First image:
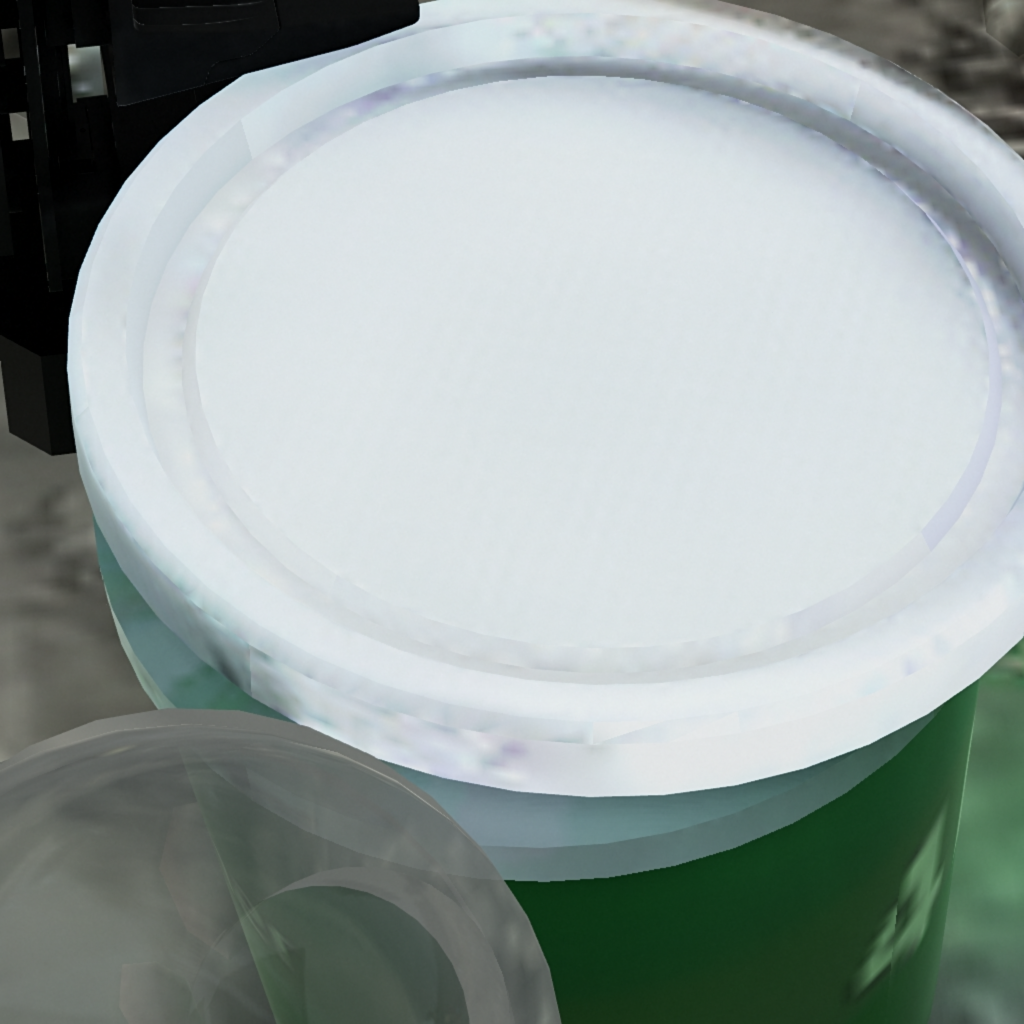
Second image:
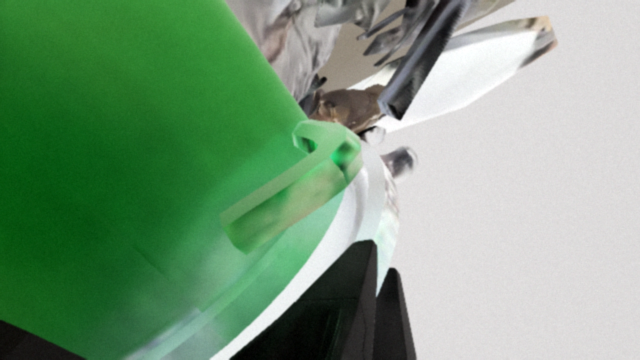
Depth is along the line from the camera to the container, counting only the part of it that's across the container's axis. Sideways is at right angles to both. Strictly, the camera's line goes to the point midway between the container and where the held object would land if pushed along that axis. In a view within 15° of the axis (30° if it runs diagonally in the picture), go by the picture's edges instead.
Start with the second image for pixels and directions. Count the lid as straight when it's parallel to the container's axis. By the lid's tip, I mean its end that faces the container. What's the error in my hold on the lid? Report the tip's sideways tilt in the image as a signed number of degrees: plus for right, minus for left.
-6°

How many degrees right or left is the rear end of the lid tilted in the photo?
6° right.

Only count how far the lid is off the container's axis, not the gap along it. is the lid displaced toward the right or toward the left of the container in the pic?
toward the right

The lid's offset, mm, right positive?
11.6 mm
